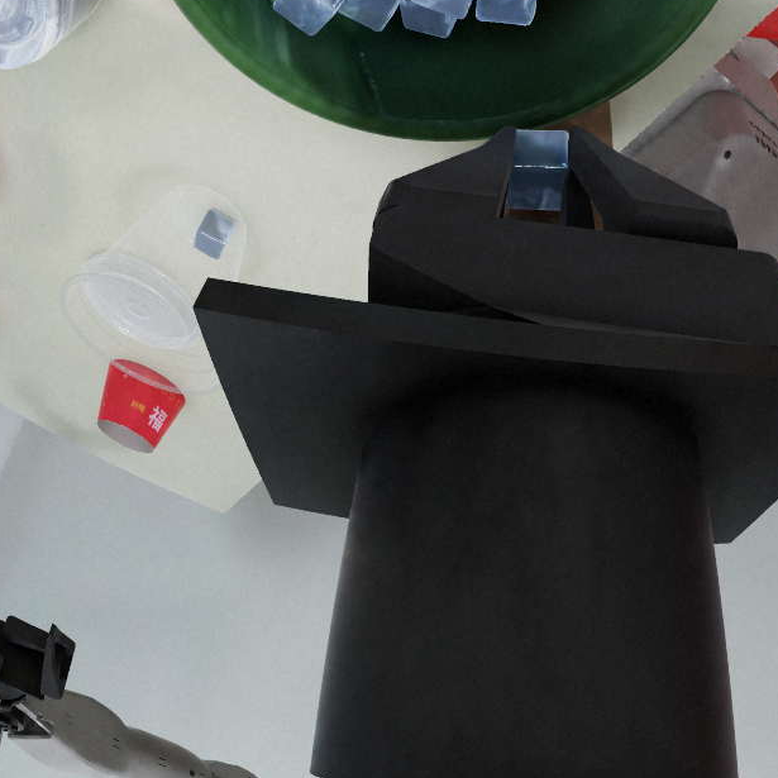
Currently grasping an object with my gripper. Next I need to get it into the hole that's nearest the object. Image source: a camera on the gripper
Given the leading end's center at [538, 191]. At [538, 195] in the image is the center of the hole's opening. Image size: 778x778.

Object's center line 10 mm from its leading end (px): [538, 167]
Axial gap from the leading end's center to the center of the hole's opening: 2 mm
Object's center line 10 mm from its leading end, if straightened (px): [539, 165]
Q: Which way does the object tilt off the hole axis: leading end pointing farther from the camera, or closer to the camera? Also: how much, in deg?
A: 4° farther
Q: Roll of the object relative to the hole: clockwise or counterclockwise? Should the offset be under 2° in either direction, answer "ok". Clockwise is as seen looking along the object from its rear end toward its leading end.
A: ok
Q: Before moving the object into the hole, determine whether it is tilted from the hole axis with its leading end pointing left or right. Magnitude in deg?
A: 2° right
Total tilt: 5°
